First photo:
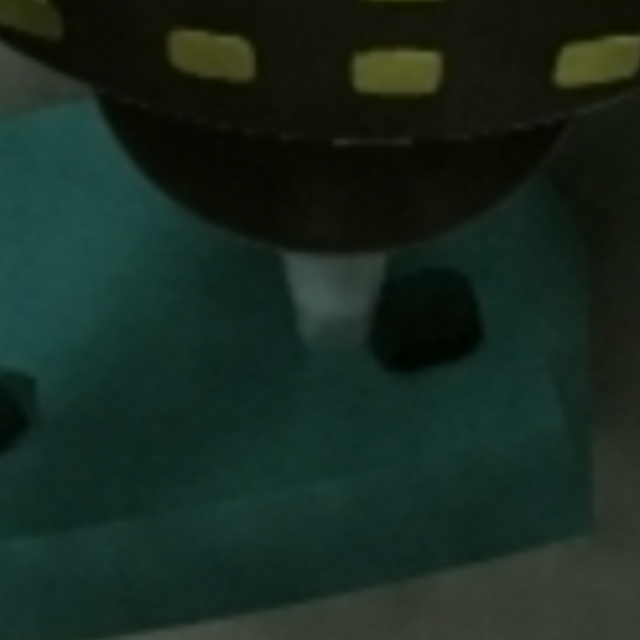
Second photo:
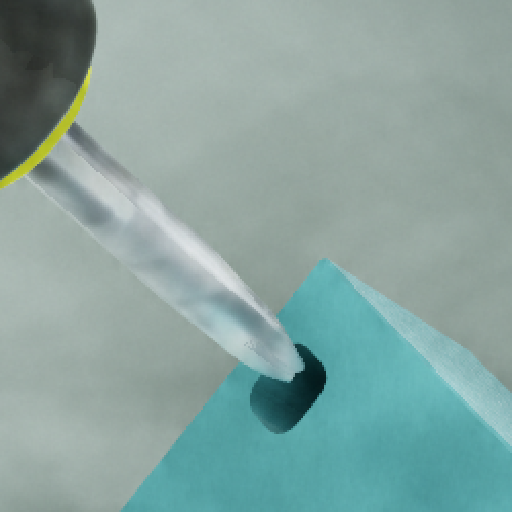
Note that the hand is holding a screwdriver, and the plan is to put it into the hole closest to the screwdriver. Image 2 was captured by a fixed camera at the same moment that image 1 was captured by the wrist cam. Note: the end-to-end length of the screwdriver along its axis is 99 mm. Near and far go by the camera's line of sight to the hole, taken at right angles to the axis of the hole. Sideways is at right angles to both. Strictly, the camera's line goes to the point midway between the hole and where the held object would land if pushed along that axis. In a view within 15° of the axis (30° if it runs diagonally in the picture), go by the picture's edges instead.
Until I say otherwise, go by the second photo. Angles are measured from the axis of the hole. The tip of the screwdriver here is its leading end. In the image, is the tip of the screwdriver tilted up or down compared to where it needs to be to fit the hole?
down
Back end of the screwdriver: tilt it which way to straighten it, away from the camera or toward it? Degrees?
Toward the camera, 7.6°
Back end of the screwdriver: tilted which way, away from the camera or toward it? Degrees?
Away from the camera, 7.6°
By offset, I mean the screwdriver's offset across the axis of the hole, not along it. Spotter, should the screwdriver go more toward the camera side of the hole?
No
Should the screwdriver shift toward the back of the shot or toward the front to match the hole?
Toward the back
